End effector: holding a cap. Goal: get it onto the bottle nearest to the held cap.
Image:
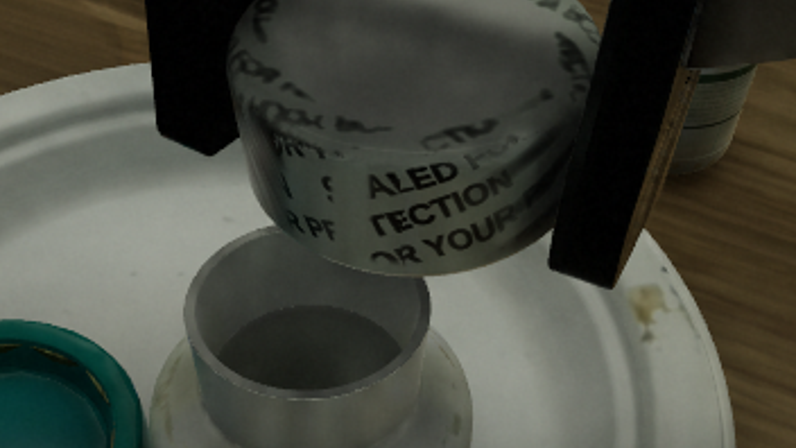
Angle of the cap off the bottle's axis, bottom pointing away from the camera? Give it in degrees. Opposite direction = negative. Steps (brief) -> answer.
Bottom at (414, 163)
10 mm back along its center line: (415, 93)
If it were straight, that would be at (419, 90)
The difference has a component of 2.4 px nearer to the camera
At about 5.22 px/mm, that's 2.4 / 5.22 = 0.5 mm
Its top leans asin(0.5 / 10) = 3° that way, so its bottom points further from the camera
=> 3
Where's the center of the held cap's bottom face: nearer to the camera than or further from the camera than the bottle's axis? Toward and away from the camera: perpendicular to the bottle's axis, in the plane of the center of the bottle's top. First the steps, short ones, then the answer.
Bottom at (414, 163), bottle at (307, 301)
Gap along the axis ≈ 17.1 mm
Pushed straight on, it lands at (406, 267)
Its miss has a component of 35.8 px further from the camera
Scale that way ≈ 5.54 px/mm
Offset = 35.8 / 5.54 = 6.5 mm
=> Further
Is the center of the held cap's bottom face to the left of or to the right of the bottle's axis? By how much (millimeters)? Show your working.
Bottom at (414, 163), bottle at (307, 301)
Gap along the axis ≈ 17.1 mm
Pushed straight on, it lands at (406, 267)
Its miss has a component of 98.3 px to the right
Scale that way ≈ 7.8 px/mm
Offset = 98.3 / 7.8 = 12.6 mm
=> 12.6 mm right
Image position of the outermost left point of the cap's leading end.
(251, 166)
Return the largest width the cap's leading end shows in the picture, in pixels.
329
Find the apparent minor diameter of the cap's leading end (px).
217
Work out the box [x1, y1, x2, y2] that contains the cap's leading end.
[252, 65, 580, 284]
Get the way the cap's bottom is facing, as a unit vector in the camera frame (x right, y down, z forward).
[0.05, 0.65, 0.76]
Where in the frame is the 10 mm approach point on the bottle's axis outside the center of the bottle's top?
(305, 243)
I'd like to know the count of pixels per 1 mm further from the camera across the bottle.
5.7
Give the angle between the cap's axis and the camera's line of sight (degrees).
49
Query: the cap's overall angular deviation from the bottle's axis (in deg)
4
